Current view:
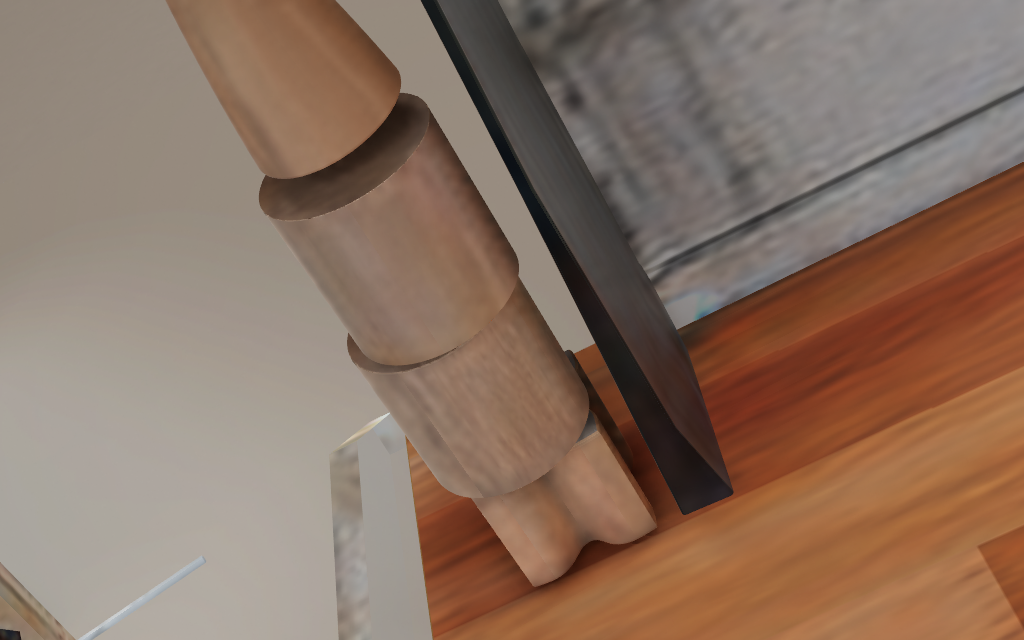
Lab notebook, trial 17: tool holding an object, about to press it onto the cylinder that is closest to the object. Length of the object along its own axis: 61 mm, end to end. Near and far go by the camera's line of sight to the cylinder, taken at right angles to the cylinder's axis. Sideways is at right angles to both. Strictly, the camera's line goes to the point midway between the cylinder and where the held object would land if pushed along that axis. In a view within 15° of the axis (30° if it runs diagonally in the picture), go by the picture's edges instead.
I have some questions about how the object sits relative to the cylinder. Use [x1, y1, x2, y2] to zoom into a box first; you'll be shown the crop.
[130, 0, 520, 390]
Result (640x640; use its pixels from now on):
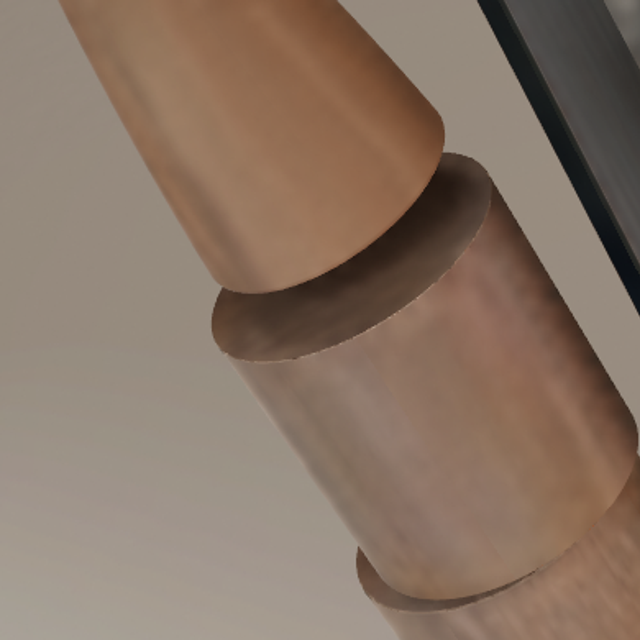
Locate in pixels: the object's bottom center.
(327, 197)
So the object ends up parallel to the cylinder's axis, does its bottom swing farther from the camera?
No
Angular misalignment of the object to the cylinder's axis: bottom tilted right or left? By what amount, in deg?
3.1° right
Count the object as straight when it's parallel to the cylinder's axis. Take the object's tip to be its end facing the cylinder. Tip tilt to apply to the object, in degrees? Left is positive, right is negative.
+3.1°
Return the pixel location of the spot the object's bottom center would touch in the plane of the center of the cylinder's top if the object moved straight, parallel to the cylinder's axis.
(365, 256)
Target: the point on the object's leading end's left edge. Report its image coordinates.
(213, 278)
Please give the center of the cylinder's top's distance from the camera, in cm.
23.6 cm
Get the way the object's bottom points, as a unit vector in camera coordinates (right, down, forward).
[0.47, 0.66, 0.59]
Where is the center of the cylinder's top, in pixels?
(349, 253)
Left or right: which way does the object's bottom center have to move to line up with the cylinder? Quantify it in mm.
1.1 mm left
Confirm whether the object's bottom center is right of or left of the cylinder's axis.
Right
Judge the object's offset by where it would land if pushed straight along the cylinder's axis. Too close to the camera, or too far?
Too close.
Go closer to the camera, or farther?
Farther.
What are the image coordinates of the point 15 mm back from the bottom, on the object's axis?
(230, 66)
